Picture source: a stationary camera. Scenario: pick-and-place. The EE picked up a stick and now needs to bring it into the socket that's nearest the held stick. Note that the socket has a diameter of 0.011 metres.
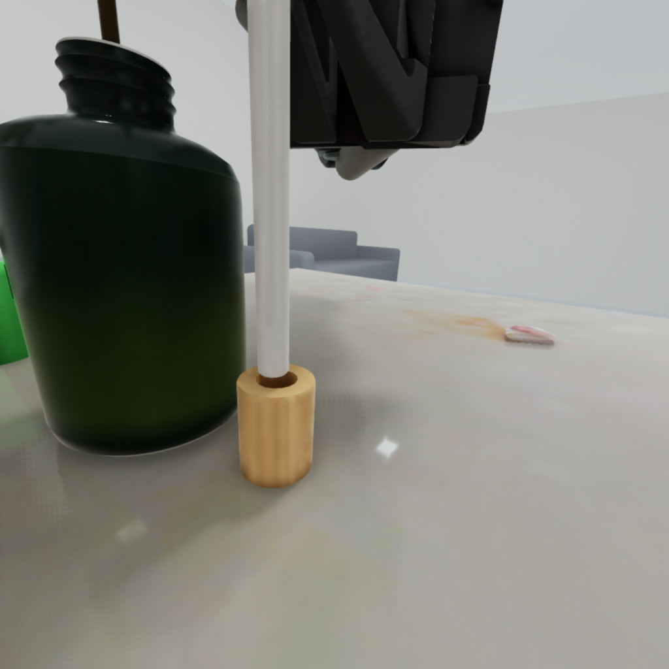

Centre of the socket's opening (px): [276, 378]
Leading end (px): [273, 372]
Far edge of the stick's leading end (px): [273, 365]
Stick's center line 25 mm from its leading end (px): [272, 275]
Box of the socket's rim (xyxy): [255, 369, 297, 388]
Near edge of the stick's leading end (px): [273, 378]
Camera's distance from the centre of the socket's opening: 8.7 cm
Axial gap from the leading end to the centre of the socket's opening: 0.27 cm
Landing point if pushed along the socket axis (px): [273, 381]
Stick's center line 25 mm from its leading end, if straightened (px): [273, 275]
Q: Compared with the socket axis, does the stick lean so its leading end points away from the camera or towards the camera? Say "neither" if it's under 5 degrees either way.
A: neither
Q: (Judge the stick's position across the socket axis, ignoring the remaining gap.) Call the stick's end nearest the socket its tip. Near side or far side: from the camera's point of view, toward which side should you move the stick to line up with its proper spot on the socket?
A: Far side
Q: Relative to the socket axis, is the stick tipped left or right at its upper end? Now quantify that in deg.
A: 0.5 degrees left
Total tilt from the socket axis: 0.6 degrees
